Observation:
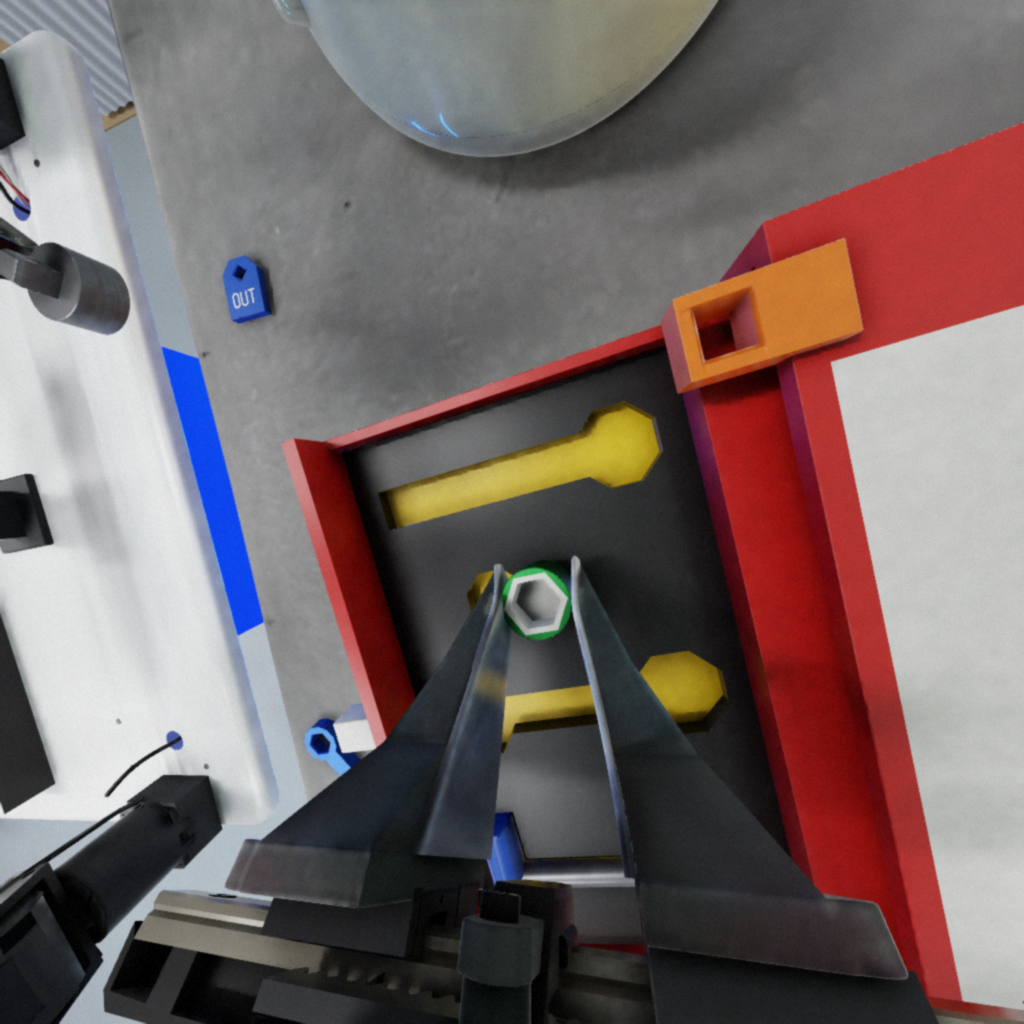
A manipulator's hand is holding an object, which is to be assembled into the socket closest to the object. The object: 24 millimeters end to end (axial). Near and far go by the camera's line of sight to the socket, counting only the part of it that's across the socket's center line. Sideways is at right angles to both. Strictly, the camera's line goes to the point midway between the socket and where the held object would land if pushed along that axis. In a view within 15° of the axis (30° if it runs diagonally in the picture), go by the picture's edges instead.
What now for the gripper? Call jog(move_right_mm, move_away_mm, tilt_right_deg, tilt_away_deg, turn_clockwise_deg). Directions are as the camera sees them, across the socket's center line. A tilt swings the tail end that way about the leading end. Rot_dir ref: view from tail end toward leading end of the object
jog(-14.6, 14.0, 5, 7, 0)
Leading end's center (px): (544, 589)
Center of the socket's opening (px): (497, 600)
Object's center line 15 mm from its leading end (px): (539, 597)
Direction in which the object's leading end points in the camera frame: [0.22, 0.04, 0.98]
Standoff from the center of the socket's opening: 3.6 mm
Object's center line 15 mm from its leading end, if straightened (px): (540, 604)
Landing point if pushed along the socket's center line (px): (545, 586)
